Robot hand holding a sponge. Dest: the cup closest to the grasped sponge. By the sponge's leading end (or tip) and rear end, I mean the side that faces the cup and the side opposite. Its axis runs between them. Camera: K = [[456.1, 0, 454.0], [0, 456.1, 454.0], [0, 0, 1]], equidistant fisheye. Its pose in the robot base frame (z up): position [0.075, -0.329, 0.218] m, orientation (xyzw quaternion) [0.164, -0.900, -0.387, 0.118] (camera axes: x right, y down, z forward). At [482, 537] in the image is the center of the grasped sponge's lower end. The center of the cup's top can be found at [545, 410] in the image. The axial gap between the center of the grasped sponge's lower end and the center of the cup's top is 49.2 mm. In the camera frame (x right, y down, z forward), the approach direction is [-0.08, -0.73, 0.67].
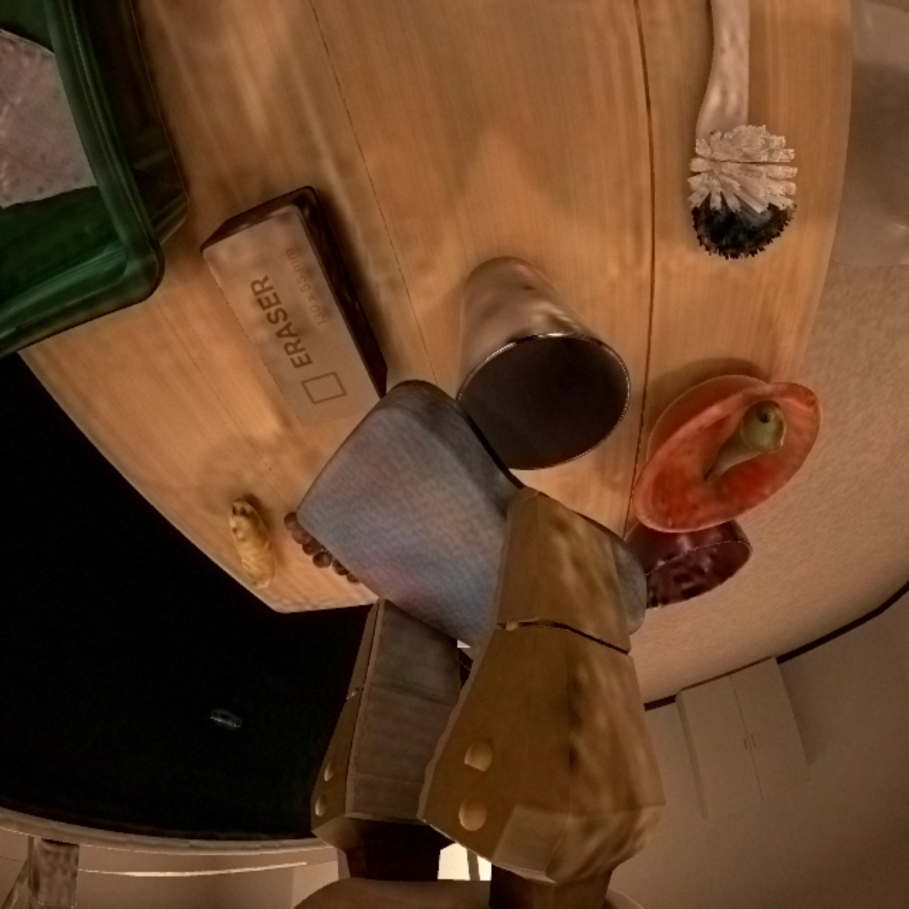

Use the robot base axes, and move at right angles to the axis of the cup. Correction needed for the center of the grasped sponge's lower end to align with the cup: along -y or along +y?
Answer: -y

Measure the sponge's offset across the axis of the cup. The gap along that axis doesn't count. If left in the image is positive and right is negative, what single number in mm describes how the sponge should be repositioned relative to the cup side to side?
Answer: -34 mm

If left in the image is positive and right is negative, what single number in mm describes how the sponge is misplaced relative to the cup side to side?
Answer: +34 mm

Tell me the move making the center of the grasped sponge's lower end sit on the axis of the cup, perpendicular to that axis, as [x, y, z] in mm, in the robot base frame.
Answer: [-24.4, -23.5, 0.0]

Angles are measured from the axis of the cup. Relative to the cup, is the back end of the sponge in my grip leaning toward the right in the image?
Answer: No

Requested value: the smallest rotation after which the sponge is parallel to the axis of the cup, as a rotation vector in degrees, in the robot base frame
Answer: [-6, -23, 0]

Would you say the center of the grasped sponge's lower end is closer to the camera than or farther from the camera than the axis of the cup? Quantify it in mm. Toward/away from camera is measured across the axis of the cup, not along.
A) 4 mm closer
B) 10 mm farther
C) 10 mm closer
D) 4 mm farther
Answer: D

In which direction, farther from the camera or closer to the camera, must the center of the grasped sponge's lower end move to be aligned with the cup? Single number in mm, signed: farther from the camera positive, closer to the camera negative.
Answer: -4

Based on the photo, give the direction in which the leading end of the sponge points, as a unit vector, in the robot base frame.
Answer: [-0.39, 0.10, -0.92]

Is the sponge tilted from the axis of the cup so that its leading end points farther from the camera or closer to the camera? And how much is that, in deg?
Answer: farther, 19°

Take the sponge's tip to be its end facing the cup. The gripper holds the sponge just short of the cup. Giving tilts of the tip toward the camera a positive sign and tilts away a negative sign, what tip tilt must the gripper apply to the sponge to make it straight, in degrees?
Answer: +19°

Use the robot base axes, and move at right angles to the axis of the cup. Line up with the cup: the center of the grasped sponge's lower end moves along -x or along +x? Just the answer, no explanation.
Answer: -x

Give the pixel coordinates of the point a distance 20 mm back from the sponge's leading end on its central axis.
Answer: [470, 579]

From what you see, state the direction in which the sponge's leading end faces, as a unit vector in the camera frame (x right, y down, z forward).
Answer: [0.24, -0.53, 0.81]

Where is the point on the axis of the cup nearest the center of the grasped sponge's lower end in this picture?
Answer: [577, 509]

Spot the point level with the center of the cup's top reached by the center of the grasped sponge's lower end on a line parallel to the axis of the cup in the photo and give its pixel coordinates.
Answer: [467, 436]
